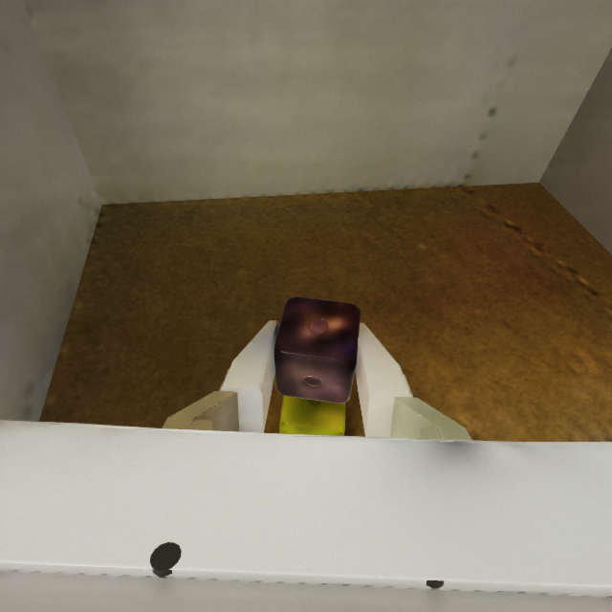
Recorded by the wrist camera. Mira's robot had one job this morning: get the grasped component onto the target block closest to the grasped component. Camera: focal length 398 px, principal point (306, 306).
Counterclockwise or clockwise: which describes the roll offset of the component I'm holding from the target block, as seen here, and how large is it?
Clockwise, 3.7°.
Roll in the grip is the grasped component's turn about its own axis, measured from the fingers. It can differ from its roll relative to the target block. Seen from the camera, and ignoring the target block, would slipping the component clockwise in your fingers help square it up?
No
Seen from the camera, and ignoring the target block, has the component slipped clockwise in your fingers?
Yes
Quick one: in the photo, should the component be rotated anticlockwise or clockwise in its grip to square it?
It should be rotated anticlockwise in its grip.
